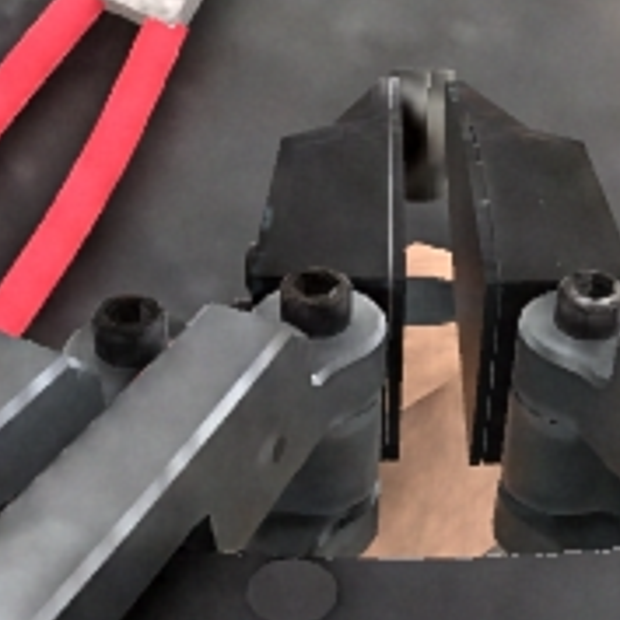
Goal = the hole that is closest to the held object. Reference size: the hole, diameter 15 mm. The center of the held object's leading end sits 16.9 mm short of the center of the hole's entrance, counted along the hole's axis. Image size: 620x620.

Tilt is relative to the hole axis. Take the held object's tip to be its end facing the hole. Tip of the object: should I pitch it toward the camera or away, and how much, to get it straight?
Away, 9°
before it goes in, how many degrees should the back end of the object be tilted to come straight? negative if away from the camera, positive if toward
+9°
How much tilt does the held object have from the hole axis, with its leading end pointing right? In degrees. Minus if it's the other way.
0
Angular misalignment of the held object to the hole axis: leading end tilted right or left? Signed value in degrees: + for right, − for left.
0
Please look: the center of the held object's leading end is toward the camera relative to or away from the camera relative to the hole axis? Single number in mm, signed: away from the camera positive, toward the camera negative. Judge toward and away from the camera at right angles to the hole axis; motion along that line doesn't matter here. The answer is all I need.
-2.6
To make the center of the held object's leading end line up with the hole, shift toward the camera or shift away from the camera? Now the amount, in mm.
2.6 mm away
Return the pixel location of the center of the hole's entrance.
(420, 299)
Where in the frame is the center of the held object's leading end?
(419, 196)
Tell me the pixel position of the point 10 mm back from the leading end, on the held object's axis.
(420, 125)
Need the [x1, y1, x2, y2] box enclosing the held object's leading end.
[386, 191, 451, 202]
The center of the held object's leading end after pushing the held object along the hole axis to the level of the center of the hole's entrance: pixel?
(416, 306)
